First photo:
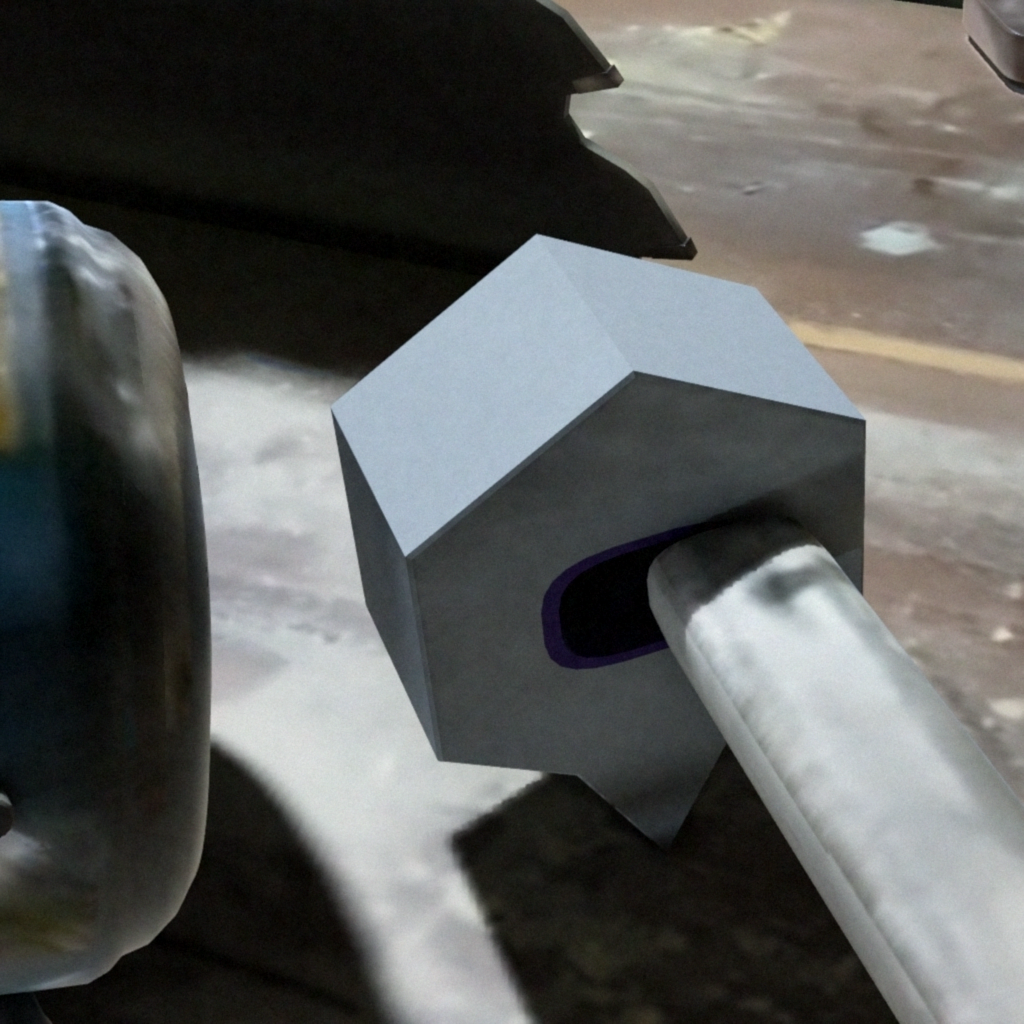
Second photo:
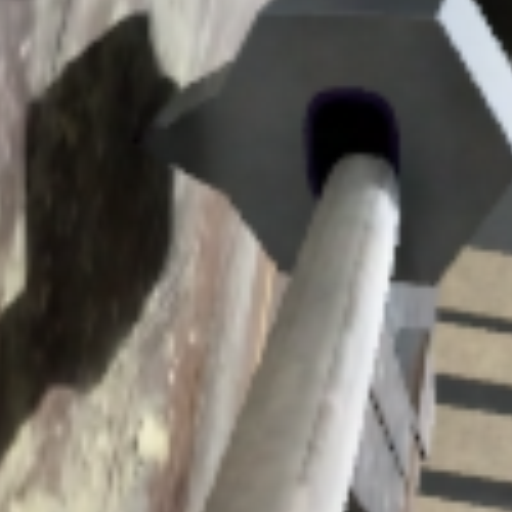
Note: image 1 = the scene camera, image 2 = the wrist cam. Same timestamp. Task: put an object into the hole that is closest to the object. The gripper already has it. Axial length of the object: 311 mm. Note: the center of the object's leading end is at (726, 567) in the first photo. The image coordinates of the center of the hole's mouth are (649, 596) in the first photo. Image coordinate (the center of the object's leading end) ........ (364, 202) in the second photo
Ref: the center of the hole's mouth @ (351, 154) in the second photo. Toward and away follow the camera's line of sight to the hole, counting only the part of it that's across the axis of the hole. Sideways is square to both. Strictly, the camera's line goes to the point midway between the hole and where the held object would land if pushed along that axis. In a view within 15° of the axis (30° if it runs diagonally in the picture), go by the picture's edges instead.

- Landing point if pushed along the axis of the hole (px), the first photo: (719, 558)
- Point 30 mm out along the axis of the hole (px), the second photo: (323, 212)
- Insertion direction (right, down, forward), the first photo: [-0.33, -0.58, 0.75]
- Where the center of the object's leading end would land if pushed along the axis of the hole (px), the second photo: (366, 197)
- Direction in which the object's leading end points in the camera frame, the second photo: [0.19, -0.57, 0.80]
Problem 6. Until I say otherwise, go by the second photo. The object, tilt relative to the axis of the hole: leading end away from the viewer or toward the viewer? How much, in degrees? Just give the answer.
3° away
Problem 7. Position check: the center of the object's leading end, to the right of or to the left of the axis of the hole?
Right
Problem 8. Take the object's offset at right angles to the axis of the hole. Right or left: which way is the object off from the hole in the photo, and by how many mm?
Right, 7 mm
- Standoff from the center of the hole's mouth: 2 mm
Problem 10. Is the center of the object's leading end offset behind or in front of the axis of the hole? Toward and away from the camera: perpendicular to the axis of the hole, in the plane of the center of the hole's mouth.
Behind
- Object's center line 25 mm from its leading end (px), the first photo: (795, 666)
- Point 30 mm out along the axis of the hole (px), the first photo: (732, 728)
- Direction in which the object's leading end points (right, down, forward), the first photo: [-0.31, -0.53, 0.79]
